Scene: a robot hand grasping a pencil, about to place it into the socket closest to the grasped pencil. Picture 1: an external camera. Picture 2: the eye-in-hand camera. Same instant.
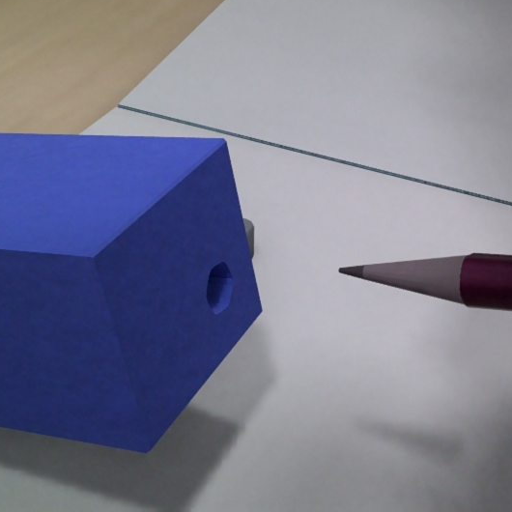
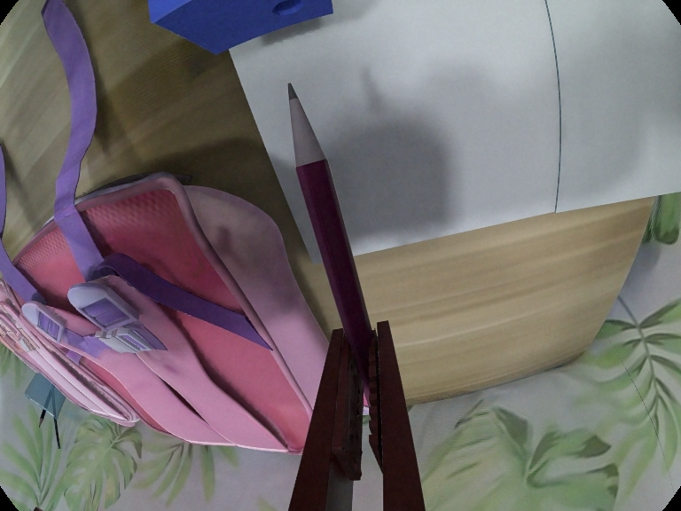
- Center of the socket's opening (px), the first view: (219, 287)
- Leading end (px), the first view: (339, 270)
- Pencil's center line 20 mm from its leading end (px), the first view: (460, 279)
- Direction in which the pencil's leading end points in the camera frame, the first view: [-0.91, -0.05, 0.41]
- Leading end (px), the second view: (289, 83)
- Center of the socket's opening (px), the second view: (288, 7)
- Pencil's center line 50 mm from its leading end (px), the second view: (340, 268)
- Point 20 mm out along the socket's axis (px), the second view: (305, 64)
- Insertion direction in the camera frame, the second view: [-0.25, -0.90, -0.36]
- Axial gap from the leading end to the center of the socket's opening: 26 mm
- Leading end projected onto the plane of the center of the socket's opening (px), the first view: (198, 258)

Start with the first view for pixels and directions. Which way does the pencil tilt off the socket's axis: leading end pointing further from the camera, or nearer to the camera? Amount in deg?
Further, 0.6 degrees

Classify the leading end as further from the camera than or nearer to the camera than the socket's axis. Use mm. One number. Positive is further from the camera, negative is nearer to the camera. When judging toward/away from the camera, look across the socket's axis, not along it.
-8

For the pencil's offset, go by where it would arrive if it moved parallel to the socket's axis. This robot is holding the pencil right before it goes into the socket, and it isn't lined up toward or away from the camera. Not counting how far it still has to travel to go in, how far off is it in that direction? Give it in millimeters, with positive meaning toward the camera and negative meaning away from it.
+8 mm
